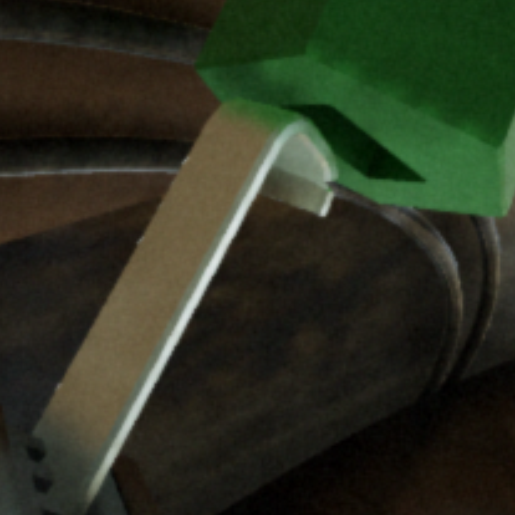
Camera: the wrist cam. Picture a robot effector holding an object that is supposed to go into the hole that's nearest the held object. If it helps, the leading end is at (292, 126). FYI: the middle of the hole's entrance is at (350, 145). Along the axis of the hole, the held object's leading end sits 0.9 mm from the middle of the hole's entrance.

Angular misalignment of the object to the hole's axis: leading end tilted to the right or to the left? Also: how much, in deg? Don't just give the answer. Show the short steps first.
Leading end at (292, 126)
30 mm back along its center line: (149, 394)
If it were straight, that would be at (166, 402)
The difference has a component of 18.6 px to the left
At about 10.53 px/mm, that's 18.6 / 10.53 = 1.8 mm
Its back end leans asin(1.8 / 30) = 3° that way, so its leading end points to the right
Answer: right, 3°

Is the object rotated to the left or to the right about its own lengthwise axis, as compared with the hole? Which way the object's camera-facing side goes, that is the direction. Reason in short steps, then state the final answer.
Across its leading end, its midline runs from (260, 117) to (325, 135)
Matched to the hole, that would run from (268, 125) to (317, 127)
So it's rolled about 21° to the right
Answer: right

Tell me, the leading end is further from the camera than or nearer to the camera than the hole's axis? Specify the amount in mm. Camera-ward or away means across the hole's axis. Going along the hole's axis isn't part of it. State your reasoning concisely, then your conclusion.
Leading end at (292, 126), hole at (350, 145)
Gap along the axis ≈ 0.9 mm
Pushed straight in, it lands at (295, 118)
Its miss has a component of 2.2 px nearer to the camera
Scale that way ≈ 3.12 px/mm
Offset = 2.2 / 3.12 = 0.7 mm
Answer: nearer, 0.7 mm

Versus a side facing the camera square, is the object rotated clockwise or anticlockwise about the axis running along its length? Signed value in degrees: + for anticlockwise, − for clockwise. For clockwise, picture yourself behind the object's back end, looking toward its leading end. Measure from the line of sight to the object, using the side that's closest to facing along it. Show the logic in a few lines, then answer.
Across its leading end, its midline runs from (260, 117) to (325, 135)
Square to the camera, that would run from (255, 107) to (328, 145)
So it's rolled about 36° anticlockwise
Answer: 36

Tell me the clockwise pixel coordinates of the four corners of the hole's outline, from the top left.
(270, 106), (329, 103), (430, 183), (367, 178)

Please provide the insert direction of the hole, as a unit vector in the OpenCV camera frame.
[0.41, -0.89, 0.19]

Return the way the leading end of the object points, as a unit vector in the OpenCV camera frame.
[0.46, -0.87, 0.19]

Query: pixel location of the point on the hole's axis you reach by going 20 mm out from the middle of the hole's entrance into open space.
(272, 323)

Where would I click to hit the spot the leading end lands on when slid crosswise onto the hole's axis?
(347, 152)
